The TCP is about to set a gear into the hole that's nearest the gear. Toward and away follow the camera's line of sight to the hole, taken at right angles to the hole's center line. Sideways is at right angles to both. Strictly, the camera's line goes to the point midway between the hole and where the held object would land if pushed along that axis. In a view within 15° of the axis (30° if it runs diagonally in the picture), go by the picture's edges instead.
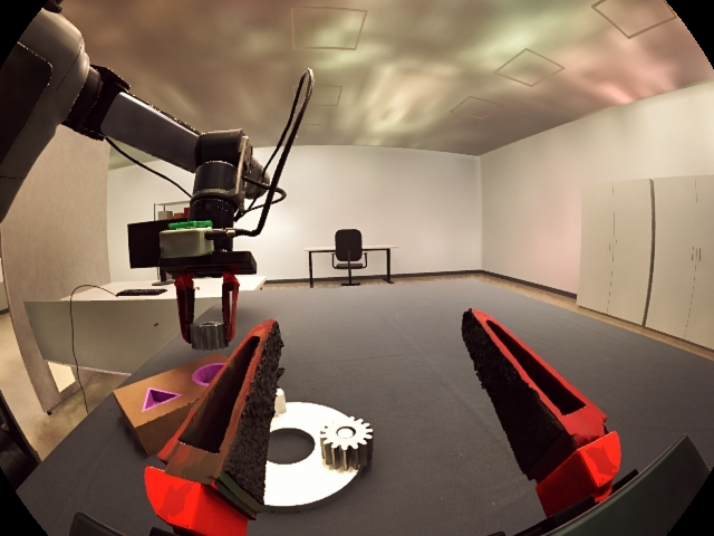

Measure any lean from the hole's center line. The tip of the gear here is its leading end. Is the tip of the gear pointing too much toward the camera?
Yes

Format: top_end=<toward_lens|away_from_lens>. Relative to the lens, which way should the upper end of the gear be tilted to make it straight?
top_end=toward_lens

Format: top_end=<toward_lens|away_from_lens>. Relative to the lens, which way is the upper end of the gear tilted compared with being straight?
top_end=away_from_lens

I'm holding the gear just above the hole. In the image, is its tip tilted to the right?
No

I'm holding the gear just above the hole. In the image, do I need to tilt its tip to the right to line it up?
Yes
